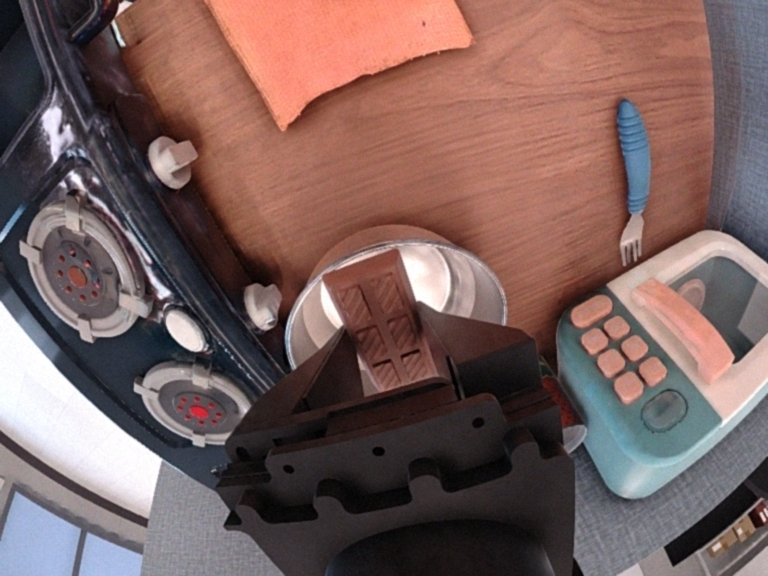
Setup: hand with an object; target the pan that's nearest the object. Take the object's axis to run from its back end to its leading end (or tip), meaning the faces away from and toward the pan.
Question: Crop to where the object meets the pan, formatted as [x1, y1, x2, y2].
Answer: [140, 80, 610, 550]
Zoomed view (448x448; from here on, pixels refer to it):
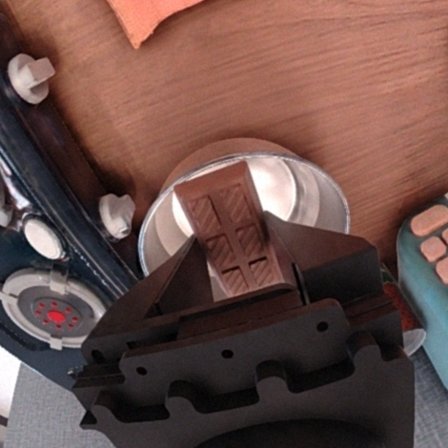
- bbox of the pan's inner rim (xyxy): [143, 159, 345, 315]
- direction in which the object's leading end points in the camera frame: [-0.13, -0.46, 0.88]
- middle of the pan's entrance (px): (249, 253)
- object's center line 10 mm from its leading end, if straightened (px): (235, 245)
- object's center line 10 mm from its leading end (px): (235, 243)
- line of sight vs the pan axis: 45°
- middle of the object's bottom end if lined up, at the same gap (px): (251, 260)

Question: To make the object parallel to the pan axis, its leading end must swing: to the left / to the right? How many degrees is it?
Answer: 0°
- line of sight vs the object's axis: 34°

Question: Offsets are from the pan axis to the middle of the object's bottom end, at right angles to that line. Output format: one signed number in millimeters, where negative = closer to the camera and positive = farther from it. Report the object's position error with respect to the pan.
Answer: -23

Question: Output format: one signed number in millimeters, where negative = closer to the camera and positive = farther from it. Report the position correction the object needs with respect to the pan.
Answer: 23
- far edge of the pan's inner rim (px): (263, 311)
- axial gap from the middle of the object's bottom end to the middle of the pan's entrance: 6 mm
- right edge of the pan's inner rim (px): (347, 225)
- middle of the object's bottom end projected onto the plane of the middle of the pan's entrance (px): (230, 224)

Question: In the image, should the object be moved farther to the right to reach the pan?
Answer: Yes

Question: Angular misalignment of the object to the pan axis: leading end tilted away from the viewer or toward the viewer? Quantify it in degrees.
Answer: 6° away

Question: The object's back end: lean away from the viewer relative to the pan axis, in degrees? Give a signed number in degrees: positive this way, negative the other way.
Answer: -6
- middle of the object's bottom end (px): (232, 231)
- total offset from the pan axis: 23 mm
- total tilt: 6°
